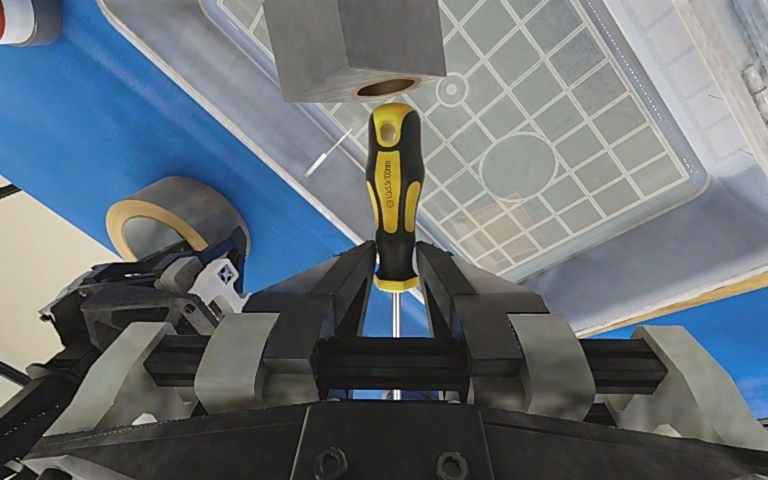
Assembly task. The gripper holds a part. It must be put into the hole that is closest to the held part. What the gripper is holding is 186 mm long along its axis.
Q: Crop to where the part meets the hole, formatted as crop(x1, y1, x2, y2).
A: crop(280, 30, 550, 300)
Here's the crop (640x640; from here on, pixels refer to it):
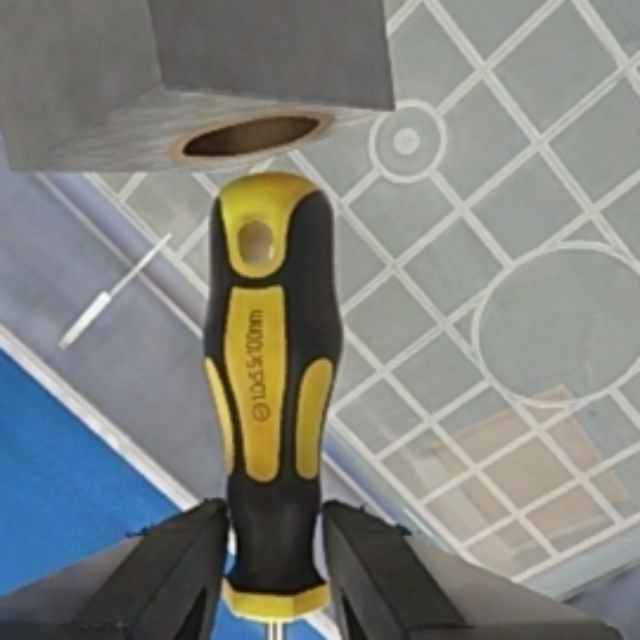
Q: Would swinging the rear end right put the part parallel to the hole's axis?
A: yes
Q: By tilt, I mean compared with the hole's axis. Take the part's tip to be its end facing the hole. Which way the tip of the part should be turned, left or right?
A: It should be turned to the left.
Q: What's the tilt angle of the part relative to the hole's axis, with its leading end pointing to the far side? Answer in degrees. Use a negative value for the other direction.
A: 1
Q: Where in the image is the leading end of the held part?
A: (271, 173)
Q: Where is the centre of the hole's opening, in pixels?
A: (249, 138)
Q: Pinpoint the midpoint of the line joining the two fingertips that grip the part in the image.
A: (274, 512)
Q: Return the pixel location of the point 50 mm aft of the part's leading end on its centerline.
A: (272, 435)
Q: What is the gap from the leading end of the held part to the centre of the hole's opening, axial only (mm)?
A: 7 mm
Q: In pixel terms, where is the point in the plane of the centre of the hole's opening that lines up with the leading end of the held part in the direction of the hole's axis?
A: (265, 134)
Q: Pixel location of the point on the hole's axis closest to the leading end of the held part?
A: (256, 177)
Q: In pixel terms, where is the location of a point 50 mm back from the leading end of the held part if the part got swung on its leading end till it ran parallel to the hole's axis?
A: (311, 431)
